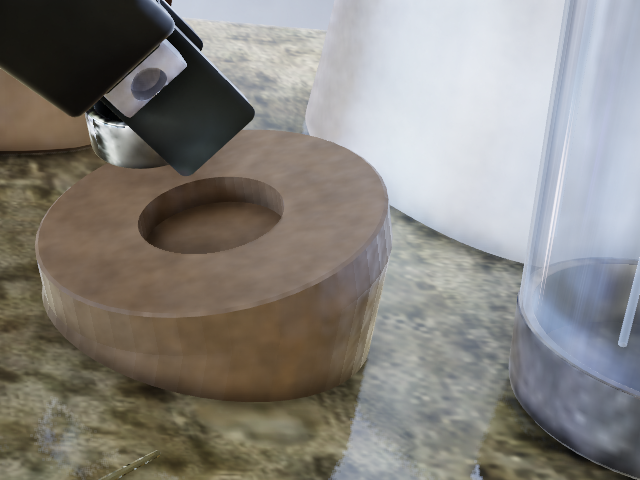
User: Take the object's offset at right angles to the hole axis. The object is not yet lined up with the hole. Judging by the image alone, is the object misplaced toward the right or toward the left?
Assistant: Toward the left

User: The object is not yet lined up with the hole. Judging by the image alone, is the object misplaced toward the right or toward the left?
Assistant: Toward the left

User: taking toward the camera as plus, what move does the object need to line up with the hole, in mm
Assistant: +13.1 mm

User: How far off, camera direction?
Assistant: 13.1 mm too far from the camera.

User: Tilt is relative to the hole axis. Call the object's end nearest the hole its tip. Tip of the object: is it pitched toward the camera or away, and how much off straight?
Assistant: Away, 6°

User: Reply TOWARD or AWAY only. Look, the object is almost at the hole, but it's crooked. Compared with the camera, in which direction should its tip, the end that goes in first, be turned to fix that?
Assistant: TOWARD
